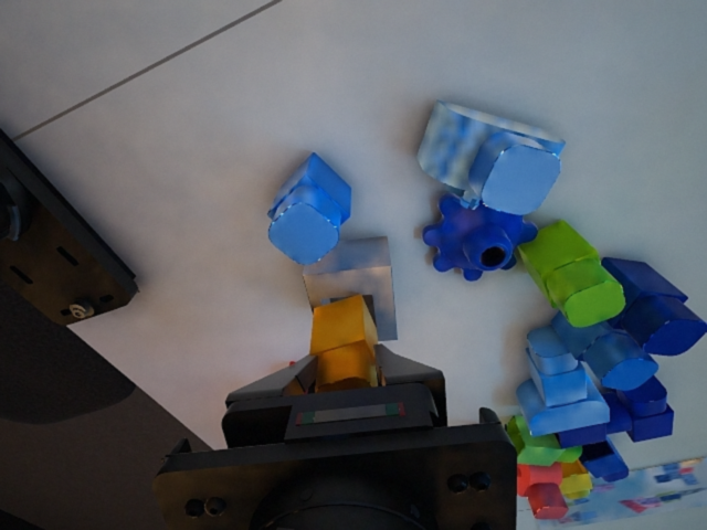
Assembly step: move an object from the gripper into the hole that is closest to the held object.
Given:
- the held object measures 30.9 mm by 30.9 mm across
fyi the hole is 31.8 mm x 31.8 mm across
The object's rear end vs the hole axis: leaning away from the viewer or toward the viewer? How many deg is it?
toward, 2°
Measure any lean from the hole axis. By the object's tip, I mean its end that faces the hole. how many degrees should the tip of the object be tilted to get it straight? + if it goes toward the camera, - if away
+2°
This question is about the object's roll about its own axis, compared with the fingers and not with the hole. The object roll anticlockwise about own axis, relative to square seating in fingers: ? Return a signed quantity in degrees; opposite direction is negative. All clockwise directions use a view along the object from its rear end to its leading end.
13
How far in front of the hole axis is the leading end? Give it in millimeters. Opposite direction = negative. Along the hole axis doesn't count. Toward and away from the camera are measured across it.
-0.3
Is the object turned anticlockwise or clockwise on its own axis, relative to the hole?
anticlockwise
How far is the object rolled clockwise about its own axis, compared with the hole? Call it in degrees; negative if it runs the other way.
-12
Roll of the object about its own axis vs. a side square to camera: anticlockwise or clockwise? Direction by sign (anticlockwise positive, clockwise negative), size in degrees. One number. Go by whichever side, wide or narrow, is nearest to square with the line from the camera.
19
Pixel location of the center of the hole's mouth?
(349, 316)
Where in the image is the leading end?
(345, 319)
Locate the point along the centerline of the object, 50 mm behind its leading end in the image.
(347, 385)
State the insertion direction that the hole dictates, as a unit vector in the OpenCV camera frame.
[0.01, -0.56, 0.83]
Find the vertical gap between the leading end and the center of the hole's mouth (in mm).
2.4 mm
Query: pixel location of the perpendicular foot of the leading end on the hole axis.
(349, 318)
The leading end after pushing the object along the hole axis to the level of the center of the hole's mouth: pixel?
(346, 316)
